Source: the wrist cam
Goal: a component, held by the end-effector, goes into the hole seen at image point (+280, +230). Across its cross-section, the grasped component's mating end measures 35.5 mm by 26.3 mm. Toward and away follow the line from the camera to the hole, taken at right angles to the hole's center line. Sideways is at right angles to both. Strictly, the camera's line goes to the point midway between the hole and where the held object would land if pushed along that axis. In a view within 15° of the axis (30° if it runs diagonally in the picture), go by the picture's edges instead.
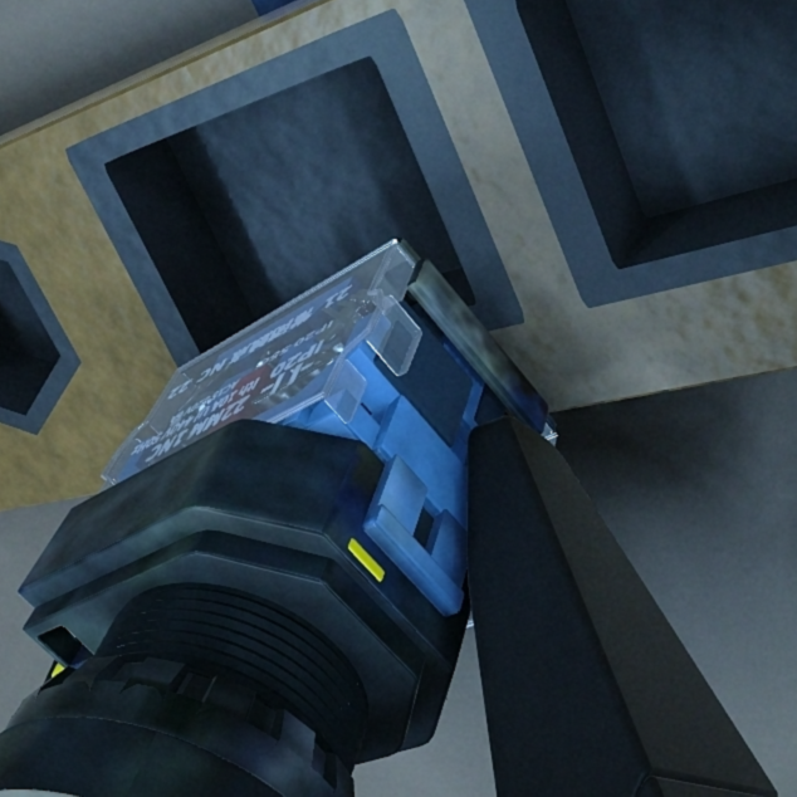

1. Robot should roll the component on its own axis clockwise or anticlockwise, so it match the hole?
clockwise
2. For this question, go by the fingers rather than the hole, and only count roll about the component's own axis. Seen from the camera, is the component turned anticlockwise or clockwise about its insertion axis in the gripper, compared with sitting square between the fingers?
Anticlockwise
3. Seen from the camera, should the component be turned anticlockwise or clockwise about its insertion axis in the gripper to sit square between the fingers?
Clockwise
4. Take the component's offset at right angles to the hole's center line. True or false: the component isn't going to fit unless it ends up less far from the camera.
True
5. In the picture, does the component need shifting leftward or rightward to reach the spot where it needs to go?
It needs shifting leftward.
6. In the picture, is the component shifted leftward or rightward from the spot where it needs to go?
It's shifted rightward.
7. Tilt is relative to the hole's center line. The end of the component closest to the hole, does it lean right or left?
It leans left.
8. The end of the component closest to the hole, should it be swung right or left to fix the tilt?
It should be swung right.
